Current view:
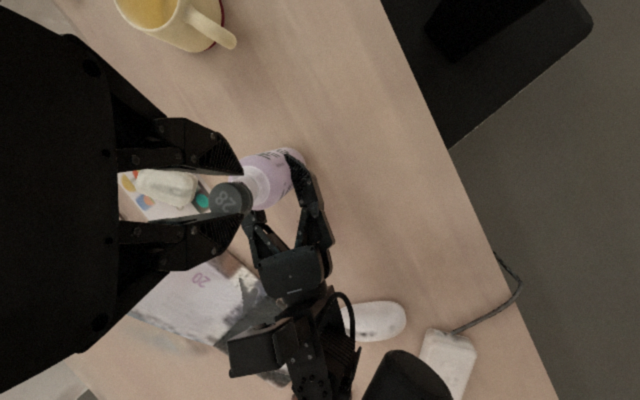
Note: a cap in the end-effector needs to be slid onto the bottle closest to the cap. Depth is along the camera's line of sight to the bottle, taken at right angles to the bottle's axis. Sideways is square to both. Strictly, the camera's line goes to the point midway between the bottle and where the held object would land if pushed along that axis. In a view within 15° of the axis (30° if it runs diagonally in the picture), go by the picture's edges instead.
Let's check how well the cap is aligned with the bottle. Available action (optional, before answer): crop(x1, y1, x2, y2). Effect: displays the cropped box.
crop(200, 150, 300, 250)
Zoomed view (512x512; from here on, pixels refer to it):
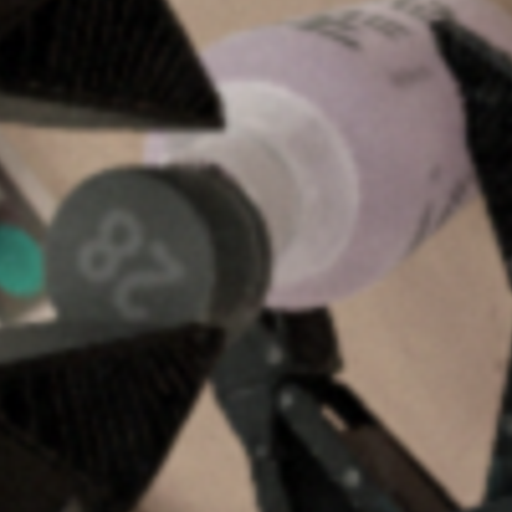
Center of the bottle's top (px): (200, 216)
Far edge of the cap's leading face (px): (111, 300)
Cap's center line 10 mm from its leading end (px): (153, 262)
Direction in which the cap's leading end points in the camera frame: [0.20, -0.04, 0.98]
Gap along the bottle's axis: 30.9 mm
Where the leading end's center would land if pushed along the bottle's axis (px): (267, 213)
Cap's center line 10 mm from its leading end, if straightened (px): (156, 278)
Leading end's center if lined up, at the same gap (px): (111, 263)
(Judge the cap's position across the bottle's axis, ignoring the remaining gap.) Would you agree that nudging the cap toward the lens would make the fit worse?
Yes
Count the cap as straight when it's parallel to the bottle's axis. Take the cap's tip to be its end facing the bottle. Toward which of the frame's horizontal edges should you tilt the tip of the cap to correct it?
Toward the top edge
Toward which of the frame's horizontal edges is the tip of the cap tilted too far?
Toward the bottom edge
